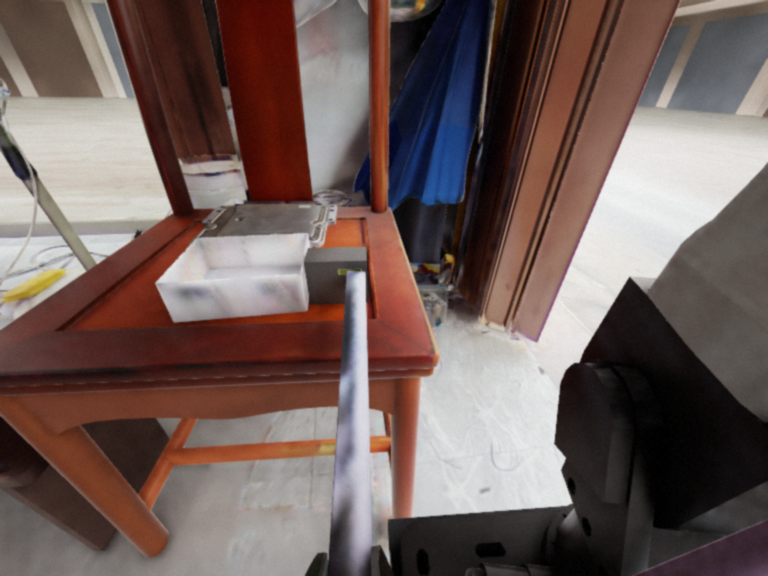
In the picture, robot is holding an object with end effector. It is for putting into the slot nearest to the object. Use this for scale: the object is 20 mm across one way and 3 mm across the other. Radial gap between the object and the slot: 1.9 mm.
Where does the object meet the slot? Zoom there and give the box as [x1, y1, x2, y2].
[310, 240, 410, 340]
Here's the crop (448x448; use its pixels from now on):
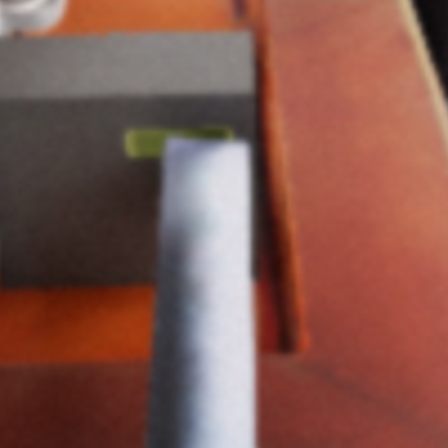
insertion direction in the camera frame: [-0.06, -0.56, 0.83]
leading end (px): (206, 145)
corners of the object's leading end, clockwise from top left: (164, 137), (248, 142), (247, 153), (164, 147)
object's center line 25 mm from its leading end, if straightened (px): (205, 202)
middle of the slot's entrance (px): (180, 142)
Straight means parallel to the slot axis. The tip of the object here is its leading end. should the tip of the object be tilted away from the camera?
yes
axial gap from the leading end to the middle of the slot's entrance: 5.9 mm
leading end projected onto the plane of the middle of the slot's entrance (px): (206, 132)
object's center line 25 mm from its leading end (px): (205, 205)
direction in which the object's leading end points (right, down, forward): [-0.06, -0.59, 0.81]
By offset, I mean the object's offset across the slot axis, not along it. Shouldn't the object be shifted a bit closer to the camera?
No
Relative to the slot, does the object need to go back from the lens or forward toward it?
Back from the lens, 3.2 mm.
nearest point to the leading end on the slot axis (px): (179, 155)
